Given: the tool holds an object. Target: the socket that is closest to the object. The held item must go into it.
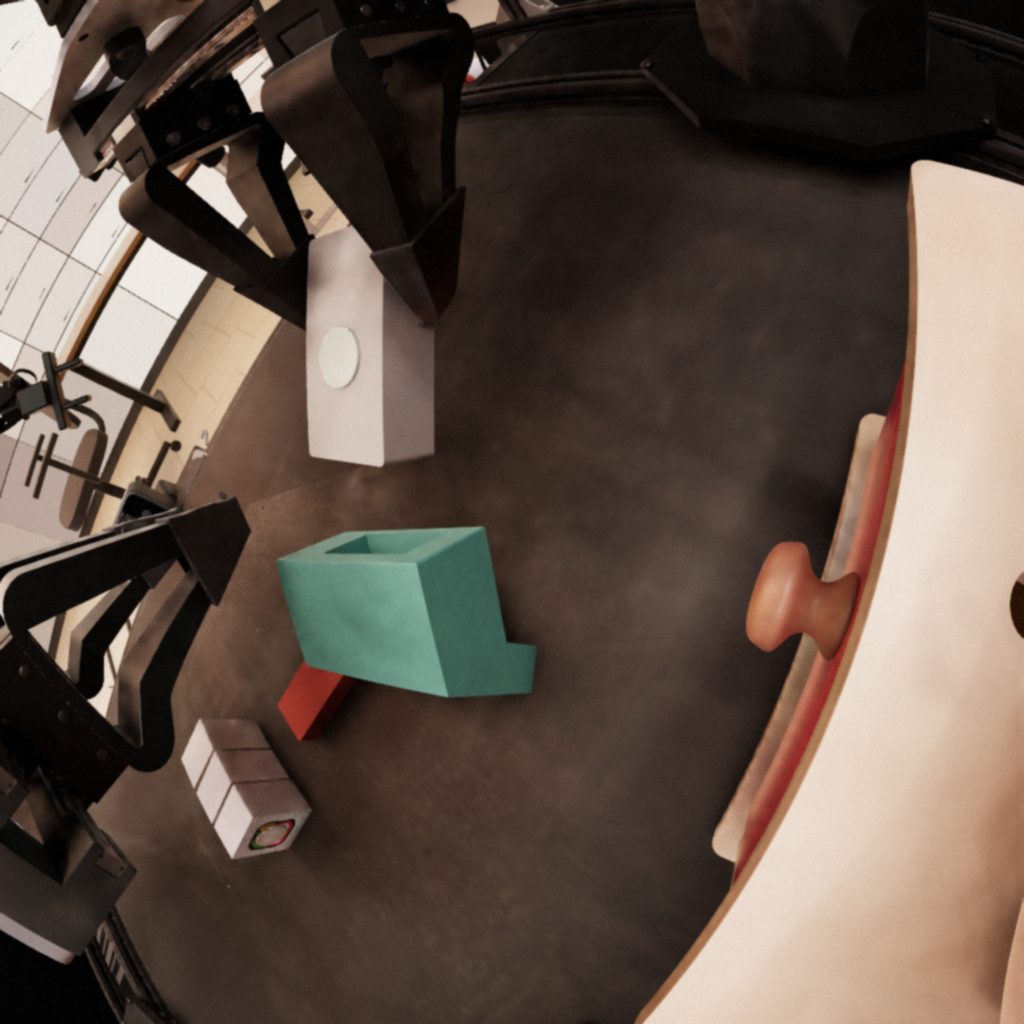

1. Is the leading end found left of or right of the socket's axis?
Right
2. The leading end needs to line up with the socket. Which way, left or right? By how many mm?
1.4 mm left
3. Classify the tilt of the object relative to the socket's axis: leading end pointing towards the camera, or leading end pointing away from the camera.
Away
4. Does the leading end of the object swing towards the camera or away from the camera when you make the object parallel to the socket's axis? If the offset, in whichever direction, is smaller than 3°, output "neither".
Towards
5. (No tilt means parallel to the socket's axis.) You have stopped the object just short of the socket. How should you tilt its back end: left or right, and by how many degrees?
Left, 9°
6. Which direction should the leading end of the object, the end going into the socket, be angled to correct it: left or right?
right
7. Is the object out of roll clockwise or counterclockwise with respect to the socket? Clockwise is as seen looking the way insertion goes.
Clockwise
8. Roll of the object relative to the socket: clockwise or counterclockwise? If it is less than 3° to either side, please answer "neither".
Clockwise
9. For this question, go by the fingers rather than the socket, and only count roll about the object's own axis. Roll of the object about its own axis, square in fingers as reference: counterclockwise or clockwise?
Clockwise
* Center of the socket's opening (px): (383, 543)
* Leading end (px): (369, 456)
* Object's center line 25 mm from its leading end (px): (367, 373)
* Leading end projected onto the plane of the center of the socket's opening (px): (387, 542)
